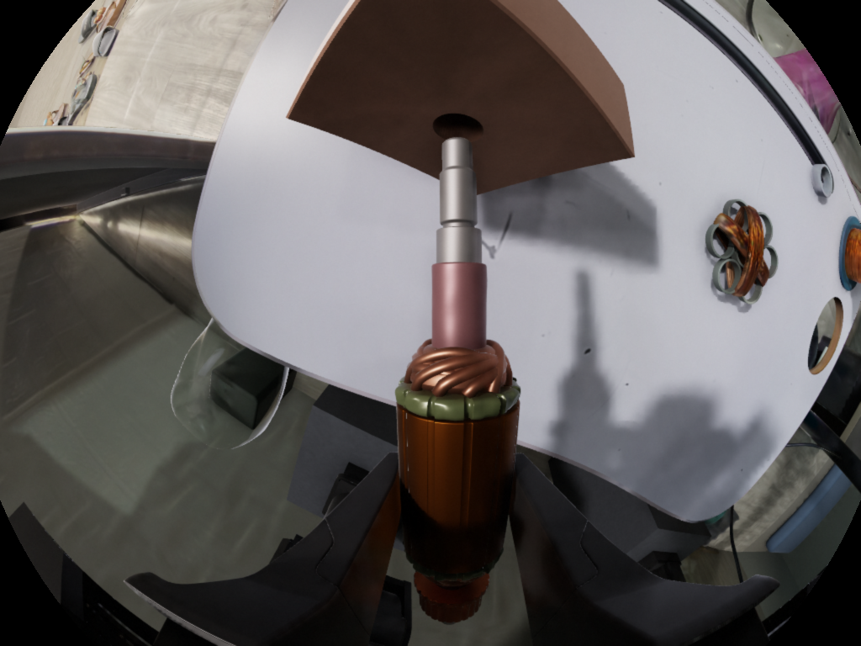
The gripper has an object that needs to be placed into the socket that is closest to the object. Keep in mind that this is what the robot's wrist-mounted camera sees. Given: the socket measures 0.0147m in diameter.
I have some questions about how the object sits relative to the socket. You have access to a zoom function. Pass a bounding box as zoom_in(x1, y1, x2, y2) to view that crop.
zoom_in(320, 30, 590, 300)
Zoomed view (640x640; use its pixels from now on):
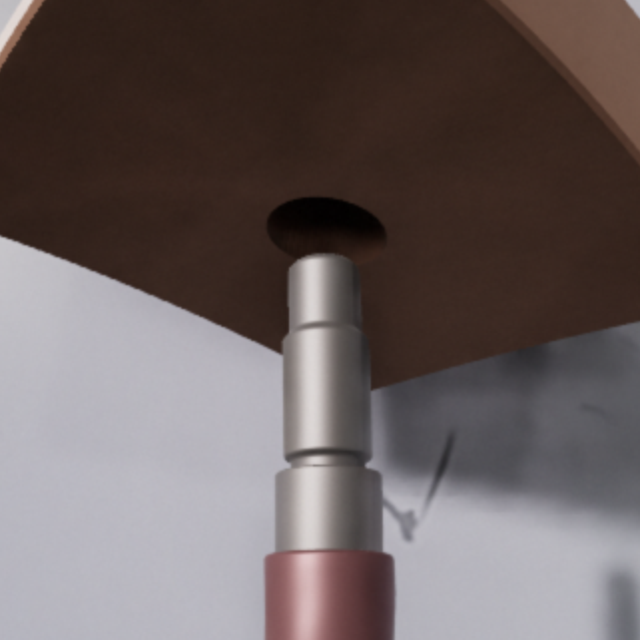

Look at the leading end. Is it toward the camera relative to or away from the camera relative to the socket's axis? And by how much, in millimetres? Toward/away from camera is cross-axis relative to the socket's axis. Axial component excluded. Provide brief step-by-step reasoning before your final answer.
Leading end at [323, 265], socket at [326, 233]
Gap along the axis ≈ 8.1 mm
Pushed straight in, it lands at [332, 211]
Its miss has a component of 22.7 px toward the camera
Scale that way ≈ 4.83 px/mm
Offset = 22.7 / 4.83 = 4.7 mm
So: 4.7 mm toward

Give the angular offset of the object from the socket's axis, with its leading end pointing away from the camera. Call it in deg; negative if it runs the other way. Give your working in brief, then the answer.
If it were straight, the object would be seen about 56° from end-on
It's seen about 63° from end-on
Its back end leans 63 - 56 = 7° away from the camera, so its leading end points toward the camera
So: -7

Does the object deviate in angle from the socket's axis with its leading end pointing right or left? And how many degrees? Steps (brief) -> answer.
Leading end at [323, 265]
30 mm back along its center line: [328, 525]
If it were straight, that would be at [283, 514]
The difference has a component of 47.1 px right
At about 9.83 px/mm, that's 47.1 / 9.83 = 4.8 mm
Its back end leans asin(4.8 / 30) = 9° that way, so its leading end points left
So: 9° left
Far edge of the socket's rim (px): [321, 265]
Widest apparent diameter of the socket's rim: 122 px
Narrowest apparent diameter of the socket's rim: 68 px
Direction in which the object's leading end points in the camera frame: [0.00, -1.00, -0.10]
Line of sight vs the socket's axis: 54°
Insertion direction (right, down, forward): [0.16, -0.99, 0.03]
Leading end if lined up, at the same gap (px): [317, 286]
